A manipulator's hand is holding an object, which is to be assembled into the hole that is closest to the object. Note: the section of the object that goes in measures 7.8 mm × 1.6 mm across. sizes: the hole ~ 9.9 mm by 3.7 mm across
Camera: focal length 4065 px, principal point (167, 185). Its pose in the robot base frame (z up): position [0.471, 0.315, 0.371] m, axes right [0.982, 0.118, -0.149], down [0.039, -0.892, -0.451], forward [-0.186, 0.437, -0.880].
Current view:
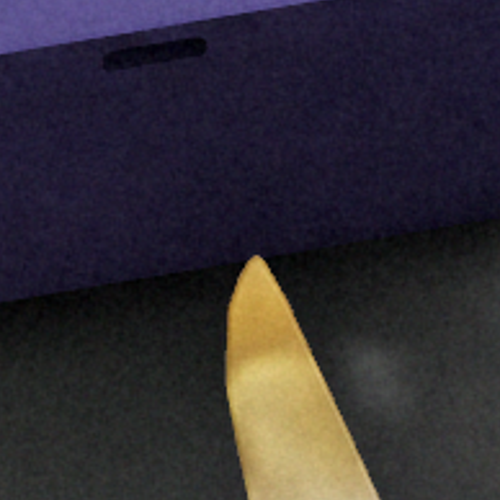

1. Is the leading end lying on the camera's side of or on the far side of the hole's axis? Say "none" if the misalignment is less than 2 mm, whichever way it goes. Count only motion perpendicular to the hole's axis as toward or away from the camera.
Far side
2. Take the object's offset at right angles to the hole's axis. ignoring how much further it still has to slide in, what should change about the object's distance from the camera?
make it closer
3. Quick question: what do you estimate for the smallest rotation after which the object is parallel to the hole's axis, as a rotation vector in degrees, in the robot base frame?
[-1, 0, -1]
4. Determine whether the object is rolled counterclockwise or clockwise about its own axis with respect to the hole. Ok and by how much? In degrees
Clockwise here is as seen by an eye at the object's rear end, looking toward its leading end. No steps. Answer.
Clockwise, 3°
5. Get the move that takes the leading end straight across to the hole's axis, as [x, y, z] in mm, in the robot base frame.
[-5.1, -1.4, 4.5]
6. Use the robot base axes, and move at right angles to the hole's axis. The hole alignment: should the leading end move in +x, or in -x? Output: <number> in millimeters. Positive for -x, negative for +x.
5.1
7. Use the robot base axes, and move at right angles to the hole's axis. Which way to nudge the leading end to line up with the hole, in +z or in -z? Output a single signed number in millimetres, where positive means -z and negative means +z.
-4.5
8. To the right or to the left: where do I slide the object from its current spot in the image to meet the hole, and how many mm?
To the left, 5.6 mm
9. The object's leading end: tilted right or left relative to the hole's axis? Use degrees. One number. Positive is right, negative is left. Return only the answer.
-1
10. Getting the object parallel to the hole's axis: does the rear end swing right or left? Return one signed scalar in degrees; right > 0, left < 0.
-1
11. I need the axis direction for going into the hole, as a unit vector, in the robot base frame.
[-0.27, 0.96, 0.00]
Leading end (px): (252, 254)
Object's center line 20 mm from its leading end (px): (292, 454)
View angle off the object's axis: 64°
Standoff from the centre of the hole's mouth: 19.9 mm
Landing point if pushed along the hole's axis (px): (218, 65)
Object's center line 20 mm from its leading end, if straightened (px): (288, 454)
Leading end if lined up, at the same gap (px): (187, 244)
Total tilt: 1°
